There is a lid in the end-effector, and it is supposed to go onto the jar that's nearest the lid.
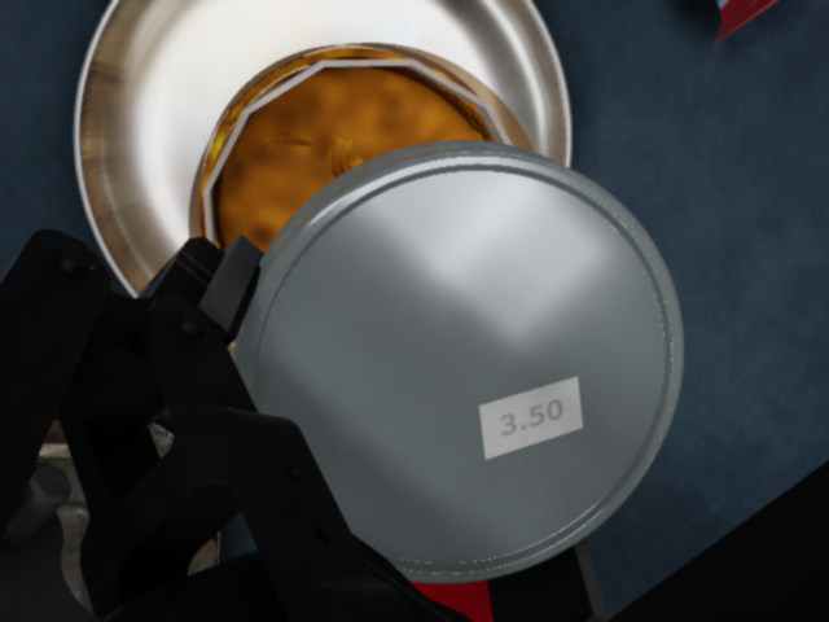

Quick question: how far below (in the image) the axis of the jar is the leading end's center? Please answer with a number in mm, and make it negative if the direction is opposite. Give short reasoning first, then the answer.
Leading end at (455, 358), jar at (372, 229)
Gap along the axis ≈ 41.0 mm
Pushed straight on, it lands at (417, 303)
Its miss has a component of 75.9 px toward the bottom of the picture
Scale that way ≈ 4.16 px/mm
Offset = 75.9 / 4.16 = 18.2 mm
Answer: 18.2
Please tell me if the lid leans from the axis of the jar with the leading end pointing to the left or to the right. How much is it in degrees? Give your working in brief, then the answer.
Leading end at (455, 358)
10 mm back along its center line: (466, 375)
If it were straight, that would be at (466, 376)
The difference has a component of 0.1 px to the right
At about 5.26 px/mm, that's 0.1 / 5.26 = 0.0 mm
Its back end leans asin(0.0 / 10) = 0° that way
Answer: 0°
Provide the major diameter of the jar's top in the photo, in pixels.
334 px
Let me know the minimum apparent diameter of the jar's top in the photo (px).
324 px
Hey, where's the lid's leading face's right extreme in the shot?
(658, 346)
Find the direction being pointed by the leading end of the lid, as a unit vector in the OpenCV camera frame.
[-0.18, -0.26, 0.95]
